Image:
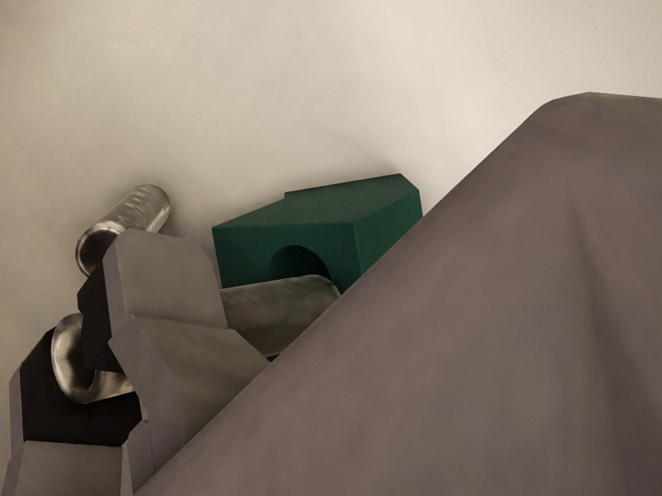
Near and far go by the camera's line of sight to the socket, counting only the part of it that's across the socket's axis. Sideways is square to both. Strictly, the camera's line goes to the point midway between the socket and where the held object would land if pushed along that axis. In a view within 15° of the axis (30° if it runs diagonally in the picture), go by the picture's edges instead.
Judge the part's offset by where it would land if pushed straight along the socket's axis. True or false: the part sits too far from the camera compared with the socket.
False
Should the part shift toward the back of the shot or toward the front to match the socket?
Toward the back
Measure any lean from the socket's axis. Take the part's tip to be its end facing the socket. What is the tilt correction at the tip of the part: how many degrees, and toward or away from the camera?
1.5° away from the camera
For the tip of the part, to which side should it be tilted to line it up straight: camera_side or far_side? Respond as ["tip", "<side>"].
["tip", "far_side"]
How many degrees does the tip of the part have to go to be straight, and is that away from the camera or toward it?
1.5°, away from the camera
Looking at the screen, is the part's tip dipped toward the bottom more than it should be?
Yes
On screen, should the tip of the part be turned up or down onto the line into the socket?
up
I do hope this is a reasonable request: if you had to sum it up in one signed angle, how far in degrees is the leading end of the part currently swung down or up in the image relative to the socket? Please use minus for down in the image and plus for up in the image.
-12.3°
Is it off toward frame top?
No
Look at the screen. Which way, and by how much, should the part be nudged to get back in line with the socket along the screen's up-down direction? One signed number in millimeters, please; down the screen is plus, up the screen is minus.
-6.9 mm
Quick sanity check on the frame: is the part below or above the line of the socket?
Below
